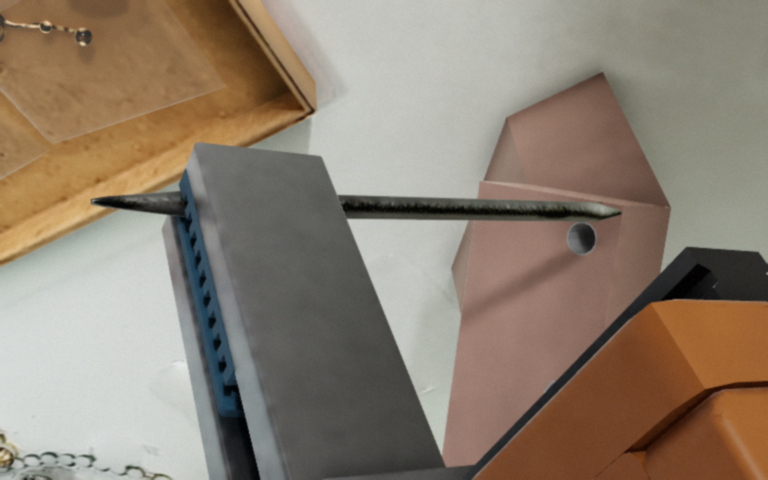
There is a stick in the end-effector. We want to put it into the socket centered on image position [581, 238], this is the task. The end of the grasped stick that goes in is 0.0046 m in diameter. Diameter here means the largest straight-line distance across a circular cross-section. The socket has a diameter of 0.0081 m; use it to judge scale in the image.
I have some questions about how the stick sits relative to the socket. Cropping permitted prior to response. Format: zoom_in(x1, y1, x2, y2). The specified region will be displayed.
zoom_in(510, 80, 740, 310)
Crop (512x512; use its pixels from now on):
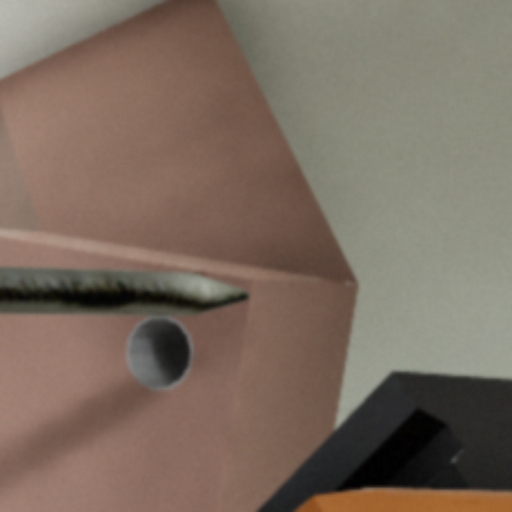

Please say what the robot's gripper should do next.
Tilt the stick's back end 12 deg toward the camera, pivoting on its leading end. Move the stick 6.4 mm down in the image and 16.3 mm away from the camera. Then guide it straight in.

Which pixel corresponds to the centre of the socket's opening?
(159, 352)

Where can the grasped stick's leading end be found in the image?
(246, 295)

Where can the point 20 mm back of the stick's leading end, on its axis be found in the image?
(108, 292)

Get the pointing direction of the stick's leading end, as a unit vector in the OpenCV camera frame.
[0.84, 0.00, 0.55]

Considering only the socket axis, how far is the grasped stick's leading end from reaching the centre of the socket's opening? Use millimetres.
9.3 mm

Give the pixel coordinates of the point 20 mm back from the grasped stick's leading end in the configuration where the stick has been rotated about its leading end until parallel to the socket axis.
(142, 291)

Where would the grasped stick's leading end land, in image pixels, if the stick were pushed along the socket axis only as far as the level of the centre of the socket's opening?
(290, 296)
